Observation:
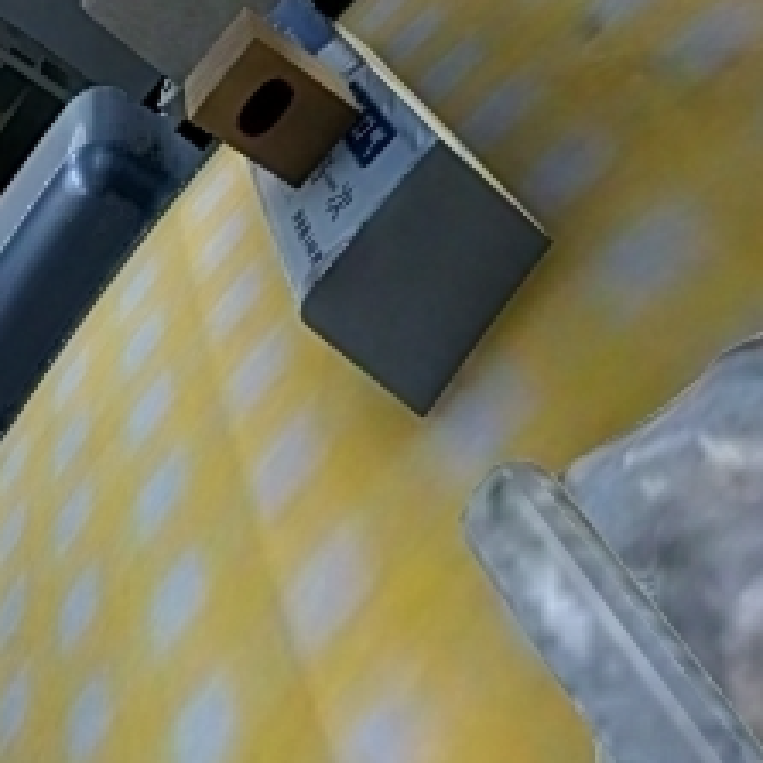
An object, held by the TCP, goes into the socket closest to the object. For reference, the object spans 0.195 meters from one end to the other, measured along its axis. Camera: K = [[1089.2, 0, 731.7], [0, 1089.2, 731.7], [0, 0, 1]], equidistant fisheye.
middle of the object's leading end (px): (488, 478)
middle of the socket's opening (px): (265, 107)
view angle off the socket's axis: 18°
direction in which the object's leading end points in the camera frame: [-0.55, -0.77, 0.31]
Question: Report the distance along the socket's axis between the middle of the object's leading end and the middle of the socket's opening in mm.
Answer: Unclear from this far: about 162 to 192 mm. A closer look would help.
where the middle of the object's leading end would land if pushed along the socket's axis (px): (305, 91)
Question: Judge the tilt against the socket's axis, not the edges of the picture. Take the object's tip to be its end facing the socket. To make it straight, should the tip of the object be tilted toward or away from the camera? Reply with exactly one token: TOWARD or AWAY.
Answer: AWAY
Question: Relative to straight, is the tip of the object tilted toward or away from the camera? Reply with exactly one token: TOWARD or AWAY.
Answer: TOWARD
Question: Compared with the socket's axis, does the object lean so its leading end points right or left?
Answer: left
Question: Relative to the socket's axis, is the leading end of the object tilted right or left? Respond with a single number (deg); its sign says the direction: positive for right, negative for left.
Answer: -7
